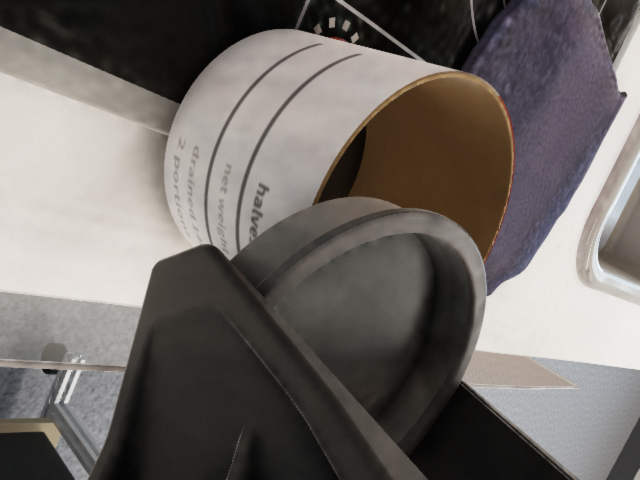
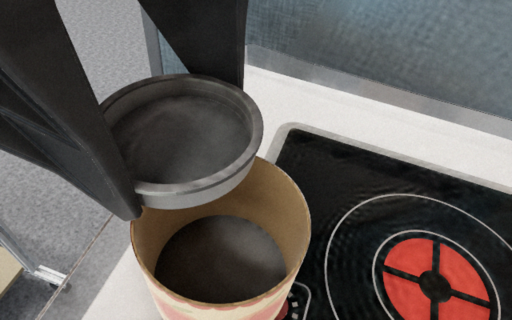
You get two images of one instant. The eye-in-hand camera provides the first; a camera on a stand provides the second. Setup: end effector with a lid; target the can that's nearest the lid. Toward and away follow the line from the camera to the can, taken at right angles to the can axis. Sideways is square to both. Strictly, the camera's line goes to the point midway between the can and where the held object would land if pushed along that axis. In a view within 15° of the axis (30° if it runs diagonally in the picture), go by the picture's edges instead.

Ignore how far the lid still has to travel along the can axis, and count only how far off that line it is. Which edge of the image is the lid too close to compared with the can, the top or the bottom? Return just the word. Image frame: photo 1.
bottom
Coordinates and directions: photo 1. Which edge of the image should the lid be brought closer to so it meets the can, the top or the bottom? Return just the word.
top
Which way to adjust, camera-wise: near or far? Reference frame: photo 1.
Far.
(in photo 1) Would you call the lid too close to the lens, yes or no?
Yes
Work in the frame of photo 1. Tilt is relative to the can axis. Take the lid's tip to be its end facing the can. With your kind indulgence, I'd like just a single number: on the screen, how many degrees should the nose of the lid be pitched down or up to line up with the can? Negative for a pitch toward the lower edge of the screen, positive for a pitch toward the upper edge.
-4°
